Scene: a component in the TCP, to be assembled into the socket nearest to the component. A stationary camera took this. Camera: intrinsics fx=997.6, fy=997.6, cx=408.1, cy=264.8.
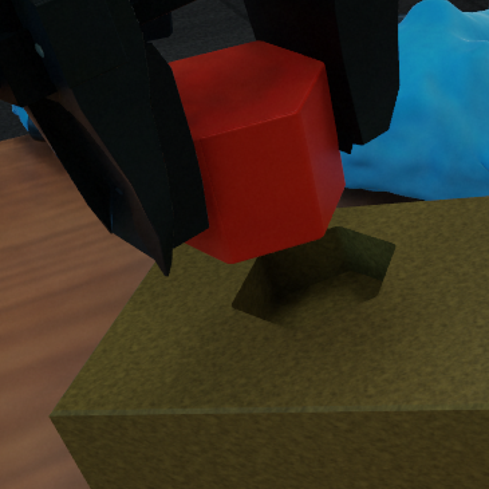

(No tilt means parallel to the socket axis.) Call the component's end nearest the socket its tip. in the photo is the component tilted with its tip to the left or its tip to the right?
left
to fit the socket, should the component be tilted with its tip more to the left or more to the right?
right
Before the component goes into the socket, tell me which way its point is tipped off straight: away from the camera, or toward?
Away
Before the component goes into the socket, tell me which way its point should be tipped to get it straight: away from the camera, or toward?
Toward
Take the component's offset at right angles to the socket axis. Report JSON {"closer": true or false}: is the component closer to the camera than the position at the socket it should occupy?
{"closer": true}
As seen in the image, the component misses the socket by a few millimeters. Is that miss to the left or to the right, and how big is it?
To the left, 6.2 mm
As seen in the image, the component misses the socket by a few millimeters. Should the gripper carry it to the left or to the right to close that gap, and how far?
To the right, 6.2 mm
